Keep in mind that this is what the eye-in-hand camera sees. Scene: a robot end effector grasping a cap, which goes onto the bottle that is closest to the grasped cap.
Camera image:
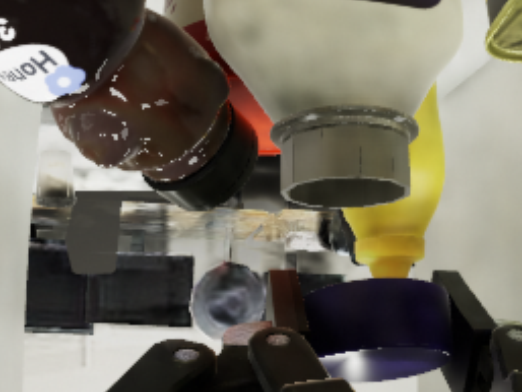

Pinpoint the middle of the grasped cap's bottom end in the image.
(370, 304)

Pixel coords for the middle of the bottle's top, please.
(346, 194)

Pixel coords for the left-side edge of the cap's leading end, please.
(291, 308)

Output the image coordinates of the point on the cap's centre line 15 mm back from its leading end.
(373, 360)

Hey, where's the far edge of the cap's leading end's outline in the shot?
(370, 326)

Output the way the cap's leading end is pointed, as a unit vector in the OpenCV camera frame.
[0.00, -0.90, 0.44]

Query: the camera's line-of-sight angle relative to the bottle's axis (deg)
76°

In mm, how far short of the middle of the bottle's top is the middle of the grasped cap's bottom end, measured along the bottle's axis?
29.4 mm

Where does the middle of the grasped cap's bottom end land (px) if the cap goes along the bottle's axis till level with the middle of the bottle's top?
(368, 193)

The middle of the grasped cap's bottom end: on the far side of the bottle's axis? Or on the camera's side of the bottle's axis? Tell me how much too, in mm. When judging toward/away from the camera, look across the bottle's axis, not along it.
Can't tell exactly from this view: somewhere between 6.0 mm to the camera's side and 4.0 mm to the far side. I'd look again from closer, or from another side.

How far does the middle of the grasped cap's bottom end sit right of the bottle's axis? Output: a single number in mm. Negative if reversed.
5.9

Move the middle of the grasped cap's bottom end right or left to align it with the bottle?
left

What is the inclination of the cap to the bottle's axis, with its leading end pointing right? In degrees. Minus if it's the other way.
-3

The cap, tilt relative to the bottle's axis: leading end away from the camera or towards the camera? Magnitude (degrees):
away, 15°

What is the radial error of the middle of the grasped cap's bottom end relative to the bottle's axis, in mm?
5.9 mm
